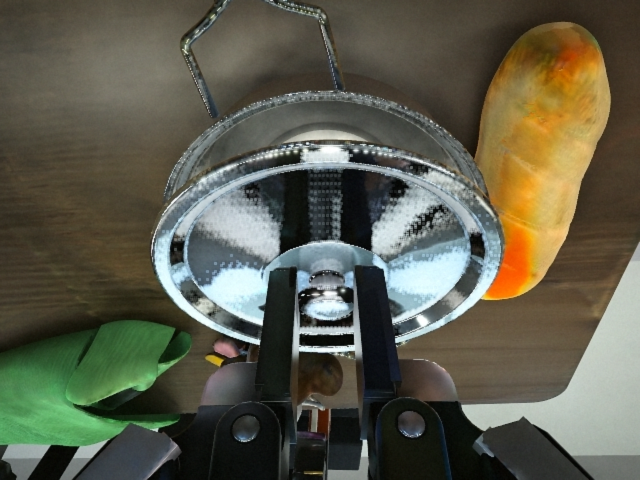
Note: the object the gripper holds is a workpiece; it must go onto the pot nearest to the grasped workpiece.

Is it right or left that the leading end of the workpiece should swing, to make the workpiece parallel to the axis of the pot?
right
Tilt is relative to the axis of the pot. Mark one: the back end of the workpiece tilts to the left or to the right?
right
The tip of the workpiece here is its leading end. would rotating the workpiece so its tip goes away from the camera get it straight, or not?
yes
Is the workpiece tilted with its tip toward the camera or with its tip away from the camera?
It's tilted 9° with its tip toward the camera.
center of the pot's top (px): (325, 245)
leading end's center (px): (326, 269)
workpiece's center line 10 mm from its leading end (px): (327, 299)
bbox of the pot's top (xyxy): [161, 89, 492, 340]
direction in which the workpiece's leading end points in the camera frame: [-0.01, -0.78, 0.63]
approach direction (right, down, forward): [0.02, -0.67, 0.74]
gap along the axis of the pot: 10 mm
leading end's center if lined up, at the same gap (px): (324, 269)
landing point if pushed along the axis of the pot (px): (327, 246)
